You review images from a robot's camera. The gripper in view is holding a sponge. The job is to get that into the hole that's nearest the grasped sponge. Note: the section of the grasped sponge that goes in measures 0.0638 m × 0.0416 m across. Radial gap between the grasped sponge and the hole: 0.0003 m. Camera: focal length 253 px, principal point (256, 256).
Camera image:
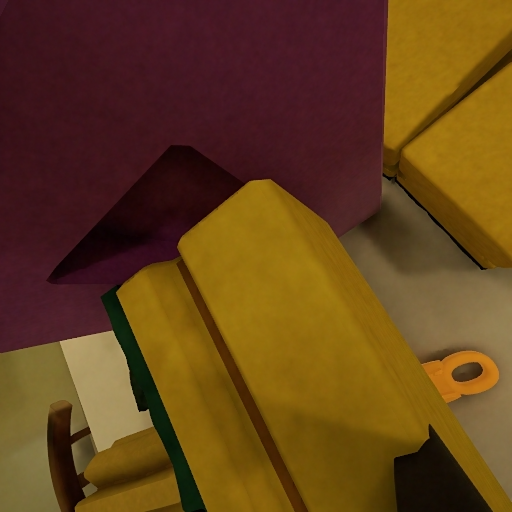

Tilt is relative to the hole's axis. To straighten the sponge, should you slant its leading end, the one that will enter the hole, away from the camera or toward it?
away

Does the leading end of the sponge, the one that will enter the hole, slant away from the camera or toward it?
toward

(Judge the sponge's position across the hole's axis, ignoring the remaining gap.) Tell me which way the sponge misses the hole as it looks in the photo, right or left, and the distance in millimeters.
Right, 9 millimeters

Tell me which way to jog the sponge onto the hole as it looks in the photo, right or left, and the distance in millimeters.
Left, 9 millimeters
